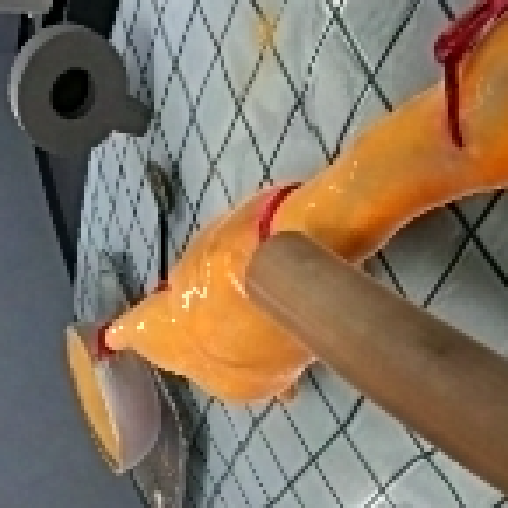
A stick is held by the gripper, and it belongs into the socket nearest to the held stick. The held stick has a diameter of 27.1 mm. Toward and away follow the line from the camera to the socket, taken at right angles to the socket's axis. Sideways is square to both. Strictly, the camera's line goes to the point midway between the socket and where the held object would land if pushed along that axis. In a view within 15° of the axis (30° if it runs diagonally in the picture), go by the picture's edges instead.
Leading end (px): x=280, y=271
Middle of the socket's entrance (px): x=73, y=93
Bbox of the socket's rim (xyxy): [50, 67, 96, 119]
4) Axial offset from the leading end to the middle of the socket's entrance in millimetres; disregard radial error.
Can't tell exactly from this far: about 242 to 288 mm. A closer look would help.
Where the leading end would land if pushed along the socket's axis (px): x=75, y=96
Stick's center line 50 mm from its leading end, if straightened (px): x=382, y=345
